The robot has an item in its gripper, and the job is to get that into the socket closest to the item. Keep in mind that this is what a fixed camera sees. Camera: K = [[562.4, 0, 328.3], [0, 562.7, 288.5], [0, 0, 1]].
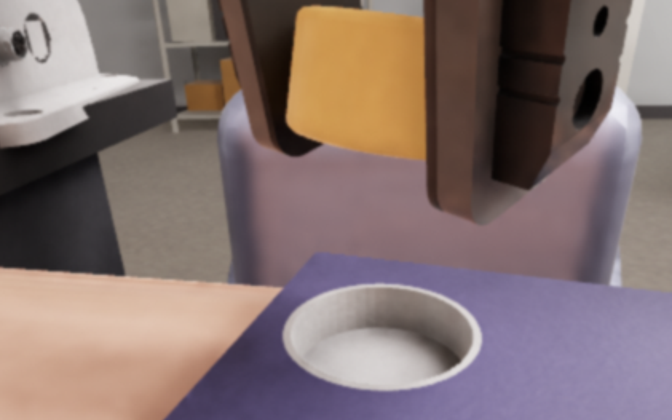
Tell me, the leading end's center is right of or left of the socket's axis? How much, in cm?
right, 0.08 cm
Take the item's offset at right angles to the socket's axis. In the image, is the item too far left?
No
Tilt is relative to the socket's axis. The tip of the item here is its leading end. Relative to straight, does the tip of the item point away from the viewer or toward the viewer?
toward
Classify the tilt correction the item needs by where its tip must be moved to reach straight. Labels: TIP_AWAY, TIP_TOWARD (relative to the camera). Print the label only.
TIP_AWAY
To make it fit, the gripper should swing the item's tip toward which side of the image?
Right
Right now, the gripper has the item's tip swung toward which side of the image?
Left
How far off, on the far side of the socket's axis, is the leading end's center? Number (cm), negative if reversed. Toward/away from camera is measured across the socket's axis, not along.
-0.03
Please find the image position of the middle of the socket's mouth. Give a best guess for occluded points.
(380, 329)
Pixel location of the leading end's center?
(387, 140)
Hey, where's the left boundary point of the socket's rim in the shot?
(291, 327)
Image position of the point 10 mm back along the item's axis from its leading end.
(399, 69)
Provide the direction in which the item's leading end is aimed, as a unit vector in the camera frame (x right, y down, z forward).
[-0.13, 0.91, 0.40]
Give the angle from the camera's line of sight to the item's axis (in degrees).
82°
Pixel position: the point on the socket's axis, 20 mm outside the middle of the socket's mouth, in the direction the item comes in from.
(381, 224)
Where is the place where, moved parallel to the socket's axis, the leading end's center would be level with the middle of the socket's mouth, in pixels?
(385, 329)
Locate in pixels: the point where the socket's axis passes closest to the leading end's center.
(382, 139)
